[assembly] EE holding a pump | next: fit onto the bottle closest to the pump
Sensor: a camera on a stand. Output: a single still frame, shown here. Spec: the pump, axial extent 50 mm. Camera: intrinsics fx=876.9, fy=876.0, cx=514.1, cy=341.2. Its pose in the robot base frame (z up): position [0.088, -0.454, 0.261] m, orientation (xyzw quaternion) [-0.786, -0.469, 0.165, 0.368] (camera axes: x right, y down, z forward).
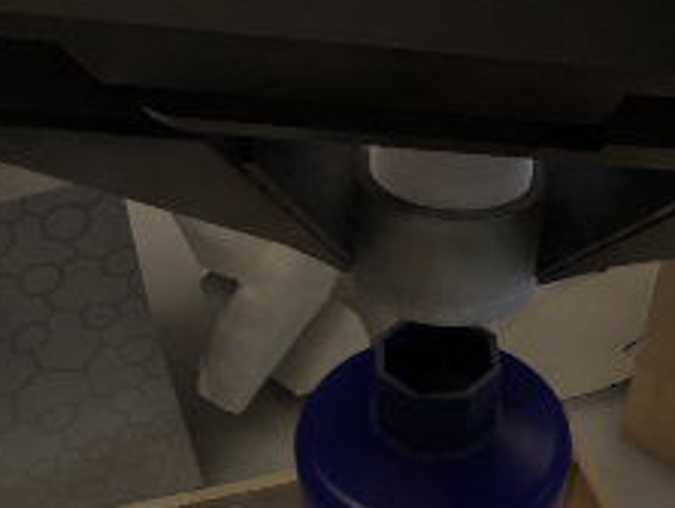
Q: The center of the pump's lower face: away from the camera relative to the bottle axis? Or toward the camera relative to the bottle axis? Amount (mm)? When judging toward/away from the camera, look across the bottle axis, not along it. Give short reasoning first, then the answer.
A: Leading end at (444, 270), bottle at (437, 353)
Gap along the axis ≈ 20.0 mm
Pushed straight on, it lands at (440, 365)
Its miss has a component of 12.1 px toward the camera
Scale that way ≈ 4.17 px/mm
Offset = 12.1 / 4.17 = 2.9 mm
So: 2.9 mm toward
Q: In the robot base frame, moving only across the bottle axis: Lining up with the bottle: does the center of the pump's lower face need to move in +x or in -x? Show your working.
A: Move right ≈ -0.6 mm, along [0.48, 0.88, 0.00]
Move away from the camera ≈ 2.9 mm, along [-0.88, 0.48, 0.00]
x: -0.6 × 0.48 + 2.9 × -0.88 = -2.8 mm
So: -x
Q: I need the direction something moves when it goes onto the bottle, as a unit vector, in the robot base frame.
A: [0.00, 0.00, -1.00]
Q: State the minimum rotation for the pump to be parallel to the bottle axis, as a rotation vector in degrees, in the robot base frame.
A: [3, 3, 0]
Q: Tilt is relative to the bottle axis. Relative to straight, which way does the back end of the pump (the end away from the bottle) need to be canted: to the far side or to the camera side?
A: Camera side
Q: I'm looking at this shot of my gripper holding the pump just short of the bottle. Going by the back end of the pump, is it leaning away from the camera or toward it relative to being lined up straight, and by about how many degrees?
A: Away from the camera, 4°
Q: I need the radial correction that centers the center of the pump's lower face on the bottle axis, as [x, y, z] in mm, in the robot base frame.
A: [-2.8, 0.8, 0.0]
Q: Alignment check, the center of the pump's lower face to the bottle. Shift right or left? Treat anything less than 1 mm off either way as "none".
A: none
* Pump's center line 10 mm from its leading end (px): (448, 212)
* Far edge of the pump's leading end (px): (446, 222)
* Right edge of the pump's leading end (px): (536, 276)
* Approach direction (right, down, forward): [-0.09, 0.73, 0.67]
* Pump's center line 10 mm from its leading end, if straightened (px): (447, 215)
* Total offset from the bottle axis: 3.0 mm
